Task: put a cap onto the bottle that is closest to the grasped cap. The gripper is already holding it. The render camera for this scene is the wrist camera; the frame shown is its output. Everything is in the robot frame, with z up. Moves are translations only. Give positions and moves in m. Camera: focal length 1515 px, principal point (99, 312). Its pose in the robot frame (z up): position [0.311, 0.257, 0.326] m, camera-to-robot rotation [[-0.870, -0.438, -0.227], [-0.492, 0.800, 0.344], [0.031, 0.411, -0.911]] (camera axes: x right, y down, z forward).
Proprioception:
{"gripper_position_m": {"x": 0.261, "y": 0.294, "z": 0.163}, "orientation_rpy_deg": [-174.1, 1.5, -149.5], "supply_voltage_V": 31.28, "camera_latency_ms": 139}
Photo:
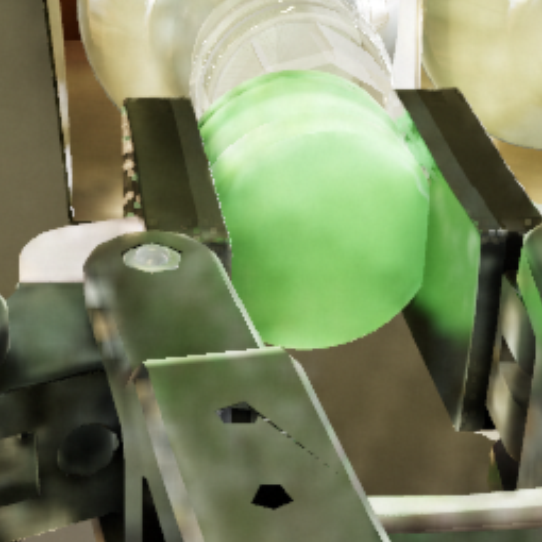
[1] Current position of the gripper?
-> {"x": 0.261, "y": 0.294, "z": 0.163}
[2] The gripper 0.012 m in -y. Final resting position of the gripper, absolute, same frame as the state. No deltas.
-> {"x": 0.261, "y": 0.282, "z": 0.163}
